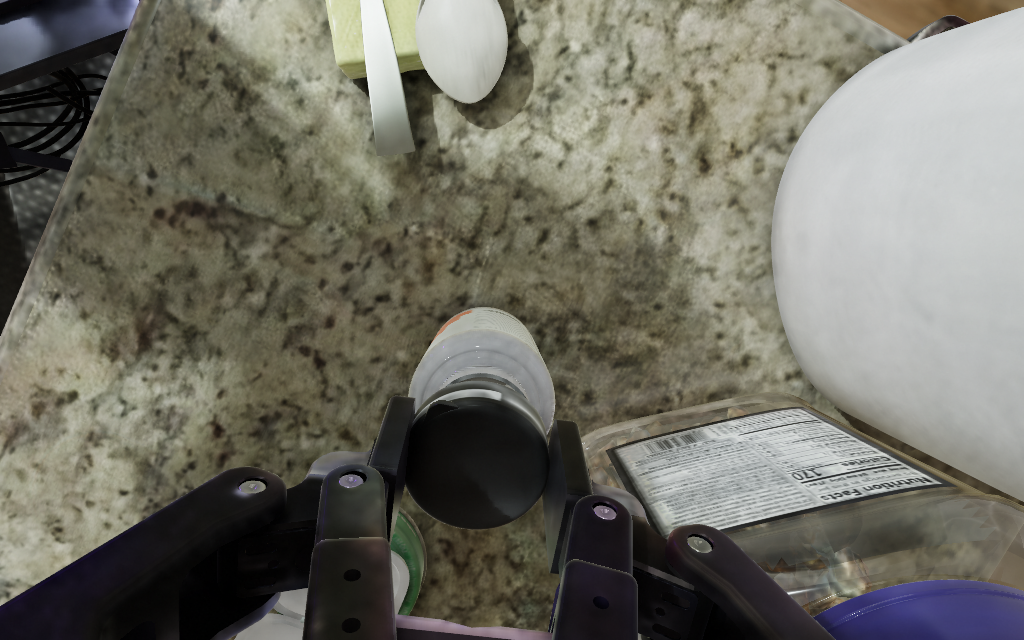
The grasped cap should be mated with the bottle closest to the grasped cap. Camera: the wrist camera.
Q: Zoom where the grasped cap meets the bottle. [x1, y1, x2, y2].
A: [360, 310, 620, 570]
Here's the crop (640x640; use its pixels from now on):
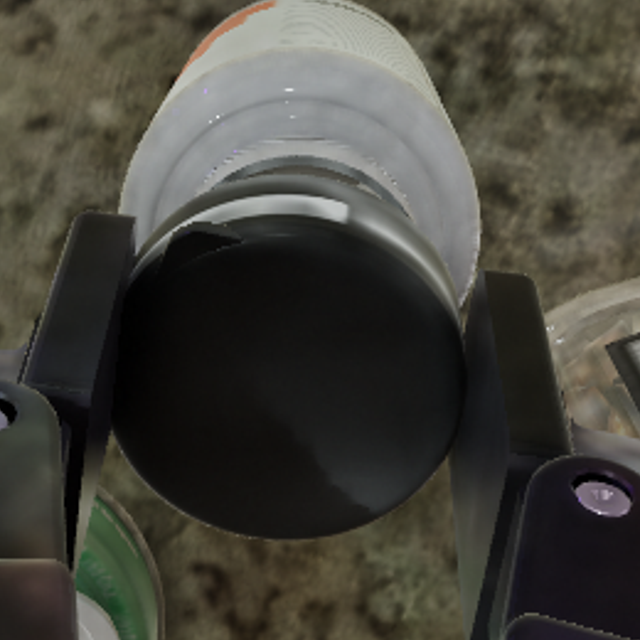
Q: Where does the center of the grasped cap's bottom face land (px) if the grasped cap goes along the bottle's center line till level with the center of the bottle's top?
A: [291, 311]
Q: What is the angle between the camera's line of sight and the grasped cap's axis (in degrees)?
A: 32
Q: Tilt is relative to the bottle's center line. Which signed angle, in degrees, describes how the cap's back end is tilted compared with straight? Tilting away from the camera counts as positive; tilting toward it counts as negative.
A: +12°
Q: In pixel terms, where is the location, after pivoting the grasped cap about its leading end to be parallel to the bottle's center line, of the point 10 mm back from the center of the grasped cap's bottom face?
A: [288, 357]
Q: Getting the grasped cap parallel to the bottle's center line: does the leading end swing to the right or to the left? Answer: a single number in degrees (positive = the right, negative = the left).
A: -2
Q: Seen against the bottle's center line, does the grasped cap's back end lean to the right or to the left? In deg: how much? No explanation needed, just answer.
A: 2° left
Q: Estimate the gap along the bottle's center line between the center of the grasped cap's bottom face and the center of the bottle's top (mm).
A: 5.3
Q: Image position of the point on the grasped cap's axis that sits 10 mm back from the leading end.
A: [285, 374]
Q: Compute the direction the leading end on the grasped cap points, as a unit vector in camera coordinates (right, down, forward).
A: [0.00, -0.33, 0.94]
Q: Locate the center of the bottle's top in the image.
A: [297, 283]
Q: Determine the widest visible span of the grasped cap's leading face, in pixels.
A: 341
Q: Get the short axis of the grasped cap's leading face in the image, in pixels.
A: 295
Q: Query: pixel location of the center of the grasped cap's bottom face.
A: [290, 326]
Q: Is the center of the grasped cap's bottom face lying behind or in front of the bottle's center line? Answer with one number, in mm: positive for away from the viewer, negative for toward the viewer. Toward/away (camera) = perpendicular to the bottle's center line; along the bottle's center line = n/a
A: +3.5
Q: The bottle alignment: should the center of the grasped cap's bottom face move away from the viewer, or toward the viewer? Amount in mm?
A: 3.5 mm toward
